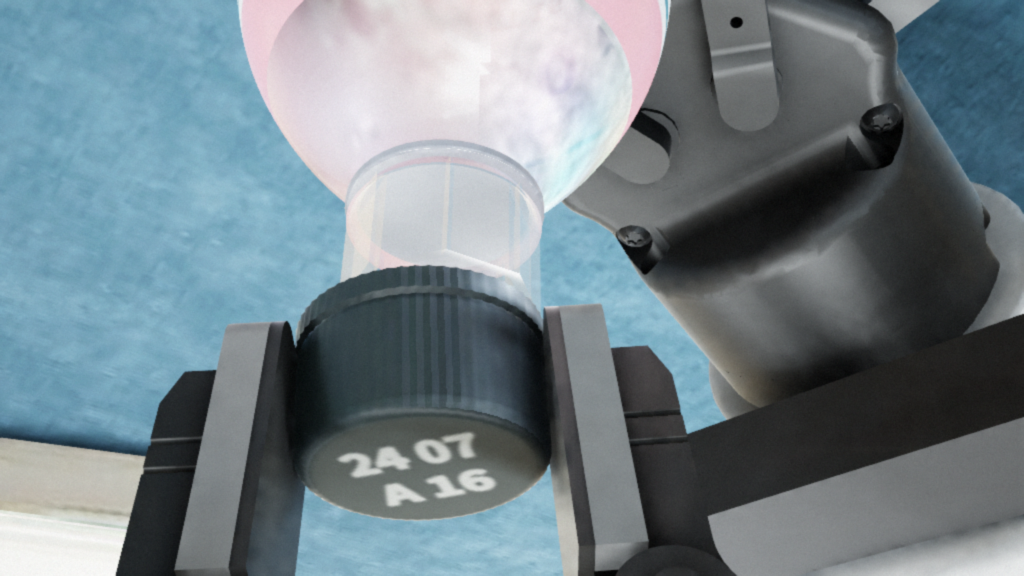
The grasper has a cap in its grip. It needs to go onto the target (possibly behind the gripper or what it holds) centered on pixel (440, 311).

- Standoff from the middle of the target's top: 4.1 mm

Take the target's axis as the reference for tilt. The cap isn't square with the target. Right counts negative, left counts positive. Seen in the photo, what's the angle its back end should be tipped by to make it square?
4°

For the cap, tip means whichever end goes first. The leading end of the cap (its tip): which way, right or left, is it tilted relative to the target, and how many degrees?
Left, 4°

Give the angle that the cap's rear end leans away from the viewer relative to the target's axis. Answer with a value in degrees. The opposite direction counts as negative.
1
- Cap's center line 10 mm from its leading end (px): (422, 406)
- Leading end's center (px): (421, 337)
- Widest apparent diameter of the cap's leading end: 249 px
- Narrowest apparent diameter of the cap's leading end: 134 px
